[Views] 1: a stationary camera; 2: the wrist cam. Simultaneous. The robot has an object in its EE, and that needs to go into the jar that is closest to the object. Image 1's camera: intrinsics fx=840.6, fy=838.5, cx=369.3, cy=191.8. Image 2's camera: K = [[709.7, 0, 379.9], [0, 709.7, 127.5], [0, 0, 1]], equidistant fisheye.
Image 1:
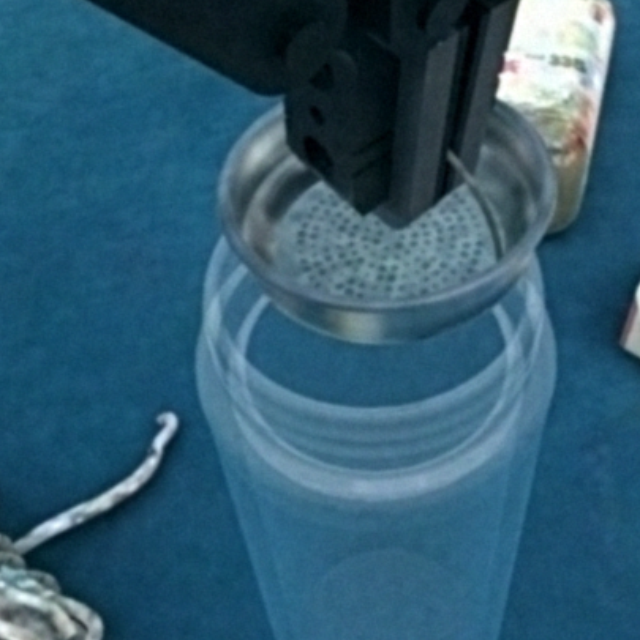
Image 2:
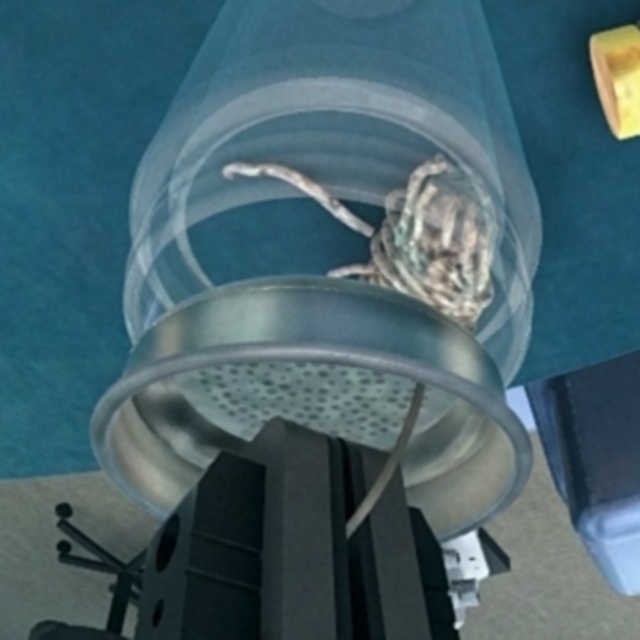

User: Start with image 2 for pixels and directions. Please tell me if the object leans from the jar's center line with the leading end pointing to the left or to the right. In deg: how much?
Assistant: Left, 2 degrees

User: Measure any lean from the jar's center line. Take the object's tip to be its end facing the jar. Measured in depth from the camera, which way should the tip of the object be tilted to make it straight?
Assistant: Away from the camera

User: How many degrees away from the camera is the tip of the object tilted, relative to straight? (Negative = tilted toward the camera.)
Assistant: -2°

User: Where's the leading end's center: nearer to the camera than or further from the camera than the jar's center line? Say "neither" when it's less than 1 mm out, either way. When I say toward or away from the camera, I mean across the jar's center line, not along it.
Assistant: Nearer

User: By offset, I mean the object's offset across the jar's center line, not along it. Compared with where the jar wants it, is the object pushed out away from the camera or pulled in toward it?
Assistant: Pulled in

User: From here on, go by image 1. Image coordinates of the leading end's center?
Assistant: [389, 239]

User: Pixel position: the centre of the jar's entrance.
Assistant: [372, 270]

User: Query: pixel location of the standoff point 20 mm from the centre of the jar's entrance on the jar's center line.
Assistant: [368, 186]

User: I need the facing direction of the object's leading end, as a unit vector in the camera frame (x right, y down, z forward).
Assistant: [0.07, 0.71, 0.70]

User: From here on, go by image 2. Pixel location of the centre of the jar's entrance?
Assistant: [323, 348]

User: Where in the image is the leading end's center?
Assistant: [315, 381]

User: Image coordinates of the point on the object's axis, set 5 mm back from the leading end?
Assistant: [313, 412]

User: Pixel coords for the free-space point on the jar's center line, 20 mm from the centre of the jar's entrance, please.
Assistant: [312, 470]

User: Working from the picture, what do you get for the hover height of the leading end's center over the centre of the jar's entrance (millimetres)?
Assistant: 8.2 mm

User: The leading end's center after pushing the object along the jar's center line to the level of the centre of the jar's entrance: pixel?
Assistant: [319, 334]

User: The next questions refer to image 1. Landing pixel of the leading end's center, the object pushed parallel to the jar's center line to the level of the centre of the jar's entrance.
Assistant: [390, 272]

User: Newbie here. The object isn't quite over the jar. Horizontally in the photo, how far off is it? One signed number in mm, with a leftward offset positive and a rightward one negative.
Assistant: -3.0 mm

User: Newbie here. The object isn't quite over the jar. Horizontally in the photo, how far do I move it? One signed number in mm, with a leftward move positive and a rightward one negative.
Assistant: +3.0 mm

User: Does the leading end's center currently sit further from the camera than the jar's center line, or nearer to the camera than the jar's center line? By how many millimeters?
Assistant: Nearer, 0.5 mm

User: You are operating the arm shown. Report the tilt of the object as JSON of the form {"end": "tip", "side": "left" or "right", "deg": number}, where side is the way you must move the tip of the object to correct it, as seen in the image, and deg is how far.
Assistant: {"end": "tip", "side": "left", "deg": 2}

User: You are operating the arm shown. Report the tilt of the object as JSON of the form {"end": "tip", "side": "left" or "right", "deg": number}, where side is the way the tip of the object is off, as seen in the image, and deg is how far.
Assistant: {"end": "tip", "side": "right", "deg": 2}
